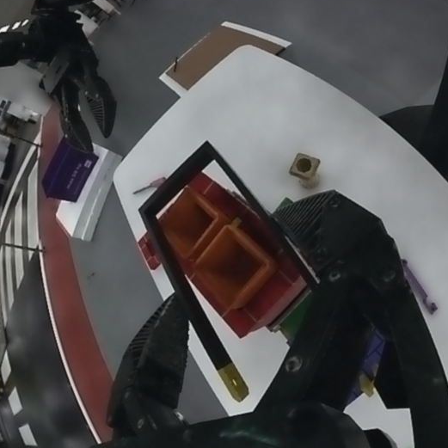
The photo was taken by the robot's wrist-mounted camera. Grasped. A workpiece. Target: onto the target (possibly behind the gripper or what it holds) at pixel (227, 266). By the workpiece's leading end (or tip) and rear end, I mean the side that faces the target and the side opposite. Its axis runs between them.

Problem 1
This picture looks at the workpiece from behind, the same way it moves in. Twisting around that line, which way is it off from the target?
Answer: Clockwise.

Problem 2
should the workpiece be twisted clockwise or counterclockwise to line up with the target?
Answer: counterclockwise

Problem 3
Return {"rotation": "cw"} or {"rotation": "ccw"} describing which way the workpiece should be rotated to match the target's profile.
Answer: {"rotation": "ccw"}

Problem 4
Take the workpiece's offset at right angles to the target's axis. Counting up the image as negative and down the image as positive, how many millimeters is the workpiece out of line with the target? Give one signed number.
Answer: -2.2 mm

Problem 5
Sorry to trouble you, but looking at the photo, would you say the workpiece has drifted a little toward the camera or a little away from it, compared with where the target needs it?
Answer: toward

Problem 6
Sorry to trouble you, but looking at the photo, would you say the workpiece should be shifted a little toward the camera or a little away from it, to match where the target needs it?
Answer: away

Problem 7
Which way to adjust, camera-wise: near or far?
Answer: Far.
